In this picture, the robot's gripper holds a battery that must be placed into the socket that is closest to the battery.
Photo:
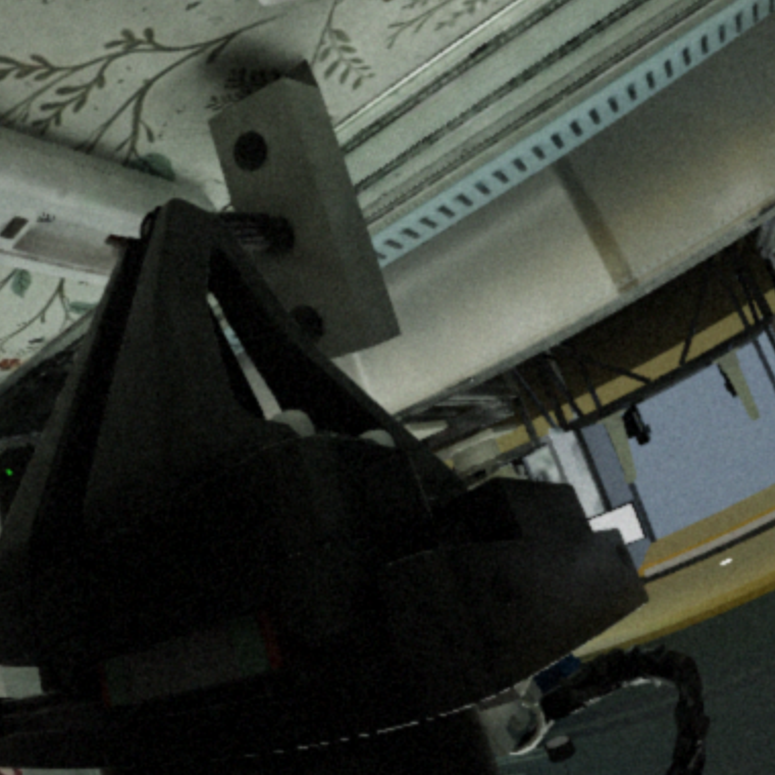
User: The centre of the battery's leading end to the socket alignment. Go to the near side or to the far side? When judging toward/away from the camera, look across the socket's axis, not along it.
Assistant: near side

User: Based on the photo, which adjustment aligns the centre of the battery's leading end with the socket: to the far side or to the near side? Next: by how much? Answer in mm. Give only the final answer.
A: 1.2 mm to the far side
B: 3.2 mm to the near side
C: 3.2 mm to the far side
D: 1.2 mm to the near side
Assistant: B

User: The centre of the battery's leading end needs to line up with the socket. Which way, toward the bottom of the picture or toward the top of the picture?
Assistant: down
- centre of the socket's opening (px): (276, 237)
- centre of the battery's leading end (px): (260, 230)
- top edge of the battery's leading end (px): (259, 211)
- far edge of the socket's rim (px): (258, 237)
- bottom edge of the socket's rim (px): (277, 258)
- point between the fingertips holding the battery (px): (174, 242)
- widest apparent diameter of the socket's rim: 43 px
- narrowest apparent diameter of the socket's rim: 35 px
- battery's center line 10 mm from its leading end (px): (240, 231)
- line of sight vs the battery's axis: 31 degrees
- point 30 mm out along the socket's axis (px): (205, 241)
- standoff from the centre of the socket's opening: 2.7 mm
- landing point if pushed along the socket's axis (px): (266, 230)
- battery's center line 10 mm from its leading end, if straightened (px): (238, 231)
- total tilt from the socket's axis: 3 degrees
